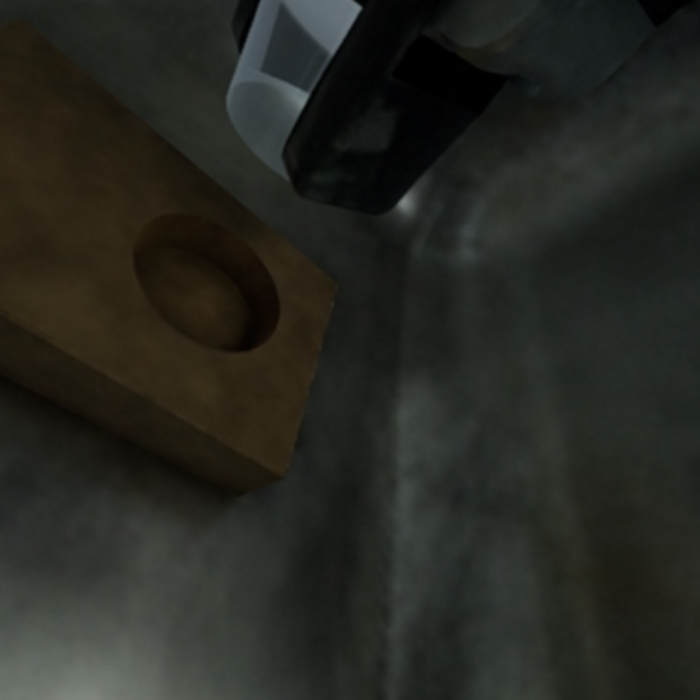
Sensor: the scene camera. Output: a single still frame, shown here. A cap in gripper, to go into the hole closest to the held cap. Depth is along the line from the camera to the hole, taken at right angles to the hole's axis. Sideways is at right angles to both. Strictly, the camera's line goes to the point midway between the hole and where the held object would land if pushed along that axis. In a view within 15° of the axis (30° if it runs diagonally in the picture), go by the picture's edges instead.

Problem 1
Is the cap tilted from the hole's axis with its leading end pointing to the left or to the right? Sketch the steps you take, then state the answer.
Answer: Leading end at (301, 139)
10 mm back along its center line: (330, 85)
If it were straight, that would be at (337, 91)
The difference has a component of 9.0 px to the left
At about 6.39 px/mm, that's 9.0 / 6.39 = 1.4 mm
Its top leans asin(1.4 / 10) = 8° that way, so its leading end points to the right
=> right
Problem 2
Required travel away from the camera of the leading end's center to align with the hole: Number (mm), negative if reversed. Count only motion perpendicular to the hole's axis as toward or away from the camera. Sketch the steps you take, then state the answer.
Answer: Leading end at (301, 139), hole at (214, 280)
Gap along the axis ≈ 21.9 mm
Pushed straight in, it lands at (242, 218)
Its miss has a component of 64.9 px further from the camera
Scale that way ≈ 3.03 px/mm
Offset = 64.9 / 3.03 = 21.4 mm
=> -21.4
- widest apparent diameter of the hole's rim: 169 px
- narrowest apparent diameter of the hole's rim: 111 px
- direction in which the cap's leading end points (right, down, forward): [-0.47, 0.44, 0.76]
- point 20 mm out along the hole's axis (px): (271, 208)
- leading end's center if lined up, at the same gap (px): (278, 200)
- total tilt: 8°
